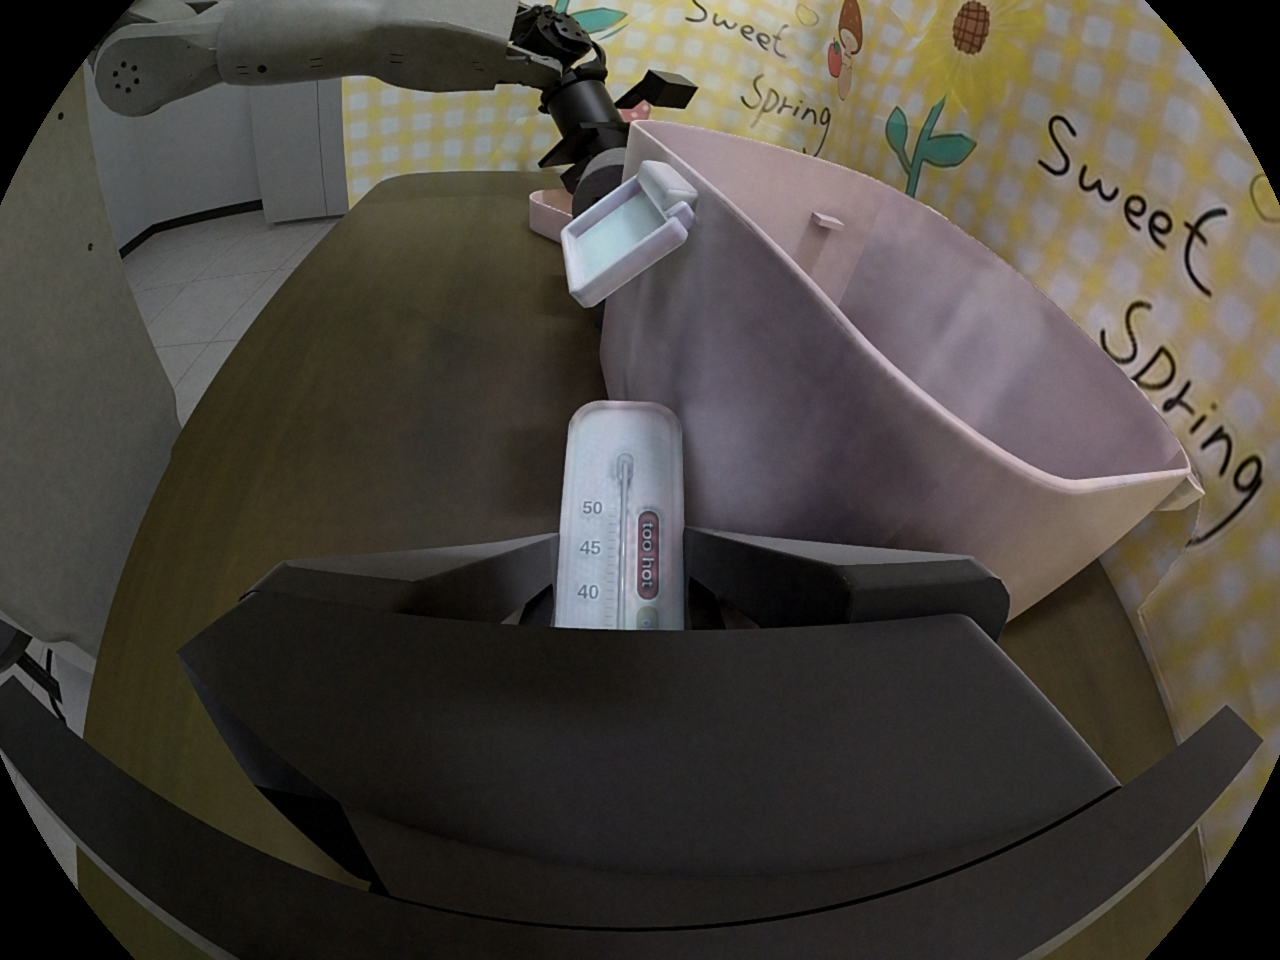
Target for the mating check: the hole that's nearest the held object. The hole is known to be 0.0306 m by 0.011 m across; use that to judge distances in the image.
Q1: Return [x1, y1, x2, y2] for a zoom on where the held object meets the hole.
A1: [320, 110, 870, 660]
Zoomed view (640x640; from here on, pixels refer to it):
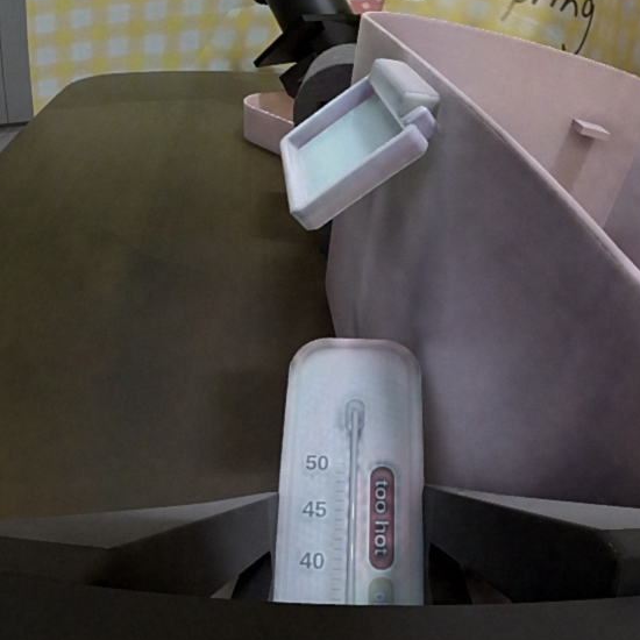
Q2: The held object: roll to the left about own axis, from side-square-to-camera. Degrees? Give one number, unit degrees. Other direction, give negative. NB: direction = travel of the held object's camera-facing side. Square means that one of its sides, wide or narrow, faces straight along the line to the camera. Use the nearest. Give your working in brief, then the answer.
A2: Across its leading end, its midline runs from [309, 346] to [402, 349]
Square to the camera, that would run from [309, 346] to [402, 349]
So it's rolled about 0°
So: 0
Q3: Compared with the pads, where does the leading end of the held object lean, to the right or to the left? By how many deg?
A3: 0°
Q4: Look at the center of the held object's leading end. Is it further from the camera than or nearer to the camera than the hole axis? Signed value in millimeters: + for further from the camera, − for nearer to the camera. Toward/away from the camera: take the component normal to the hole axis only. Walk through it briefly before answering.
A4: Leading end at [355, 348], hole at [349, 115]
Gap along the axis ≈ 155.1 mm
Pushed straight in, it lands at [361, 132]
Its miss has a component of 16.9 px further from the camera
Scale that way ≈ 1.98 px/mm
Offset = 16.9 / 1.98 = 8.5 mm
So: 8.5
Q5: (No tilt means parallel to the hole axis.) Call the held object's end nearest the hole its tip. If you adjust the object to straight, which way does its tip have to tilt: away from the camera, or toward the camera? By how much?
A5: Away from the camera, 16 degrees
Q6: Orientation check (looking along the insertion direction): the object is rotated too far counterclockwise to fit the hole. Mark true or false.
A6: True
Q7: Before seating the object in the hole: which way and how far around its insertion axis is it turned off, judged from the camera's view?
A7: counterclockwise 7°
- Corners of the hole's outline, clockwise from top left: [317, 100], [384, 109], [380, 130], [314, 122]
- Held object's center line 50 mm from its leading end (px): [349, 559]
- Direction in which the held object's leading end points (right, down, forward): [0.01, -0.91, 0.42]
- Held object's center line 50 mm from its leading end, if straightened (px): [352, 533]
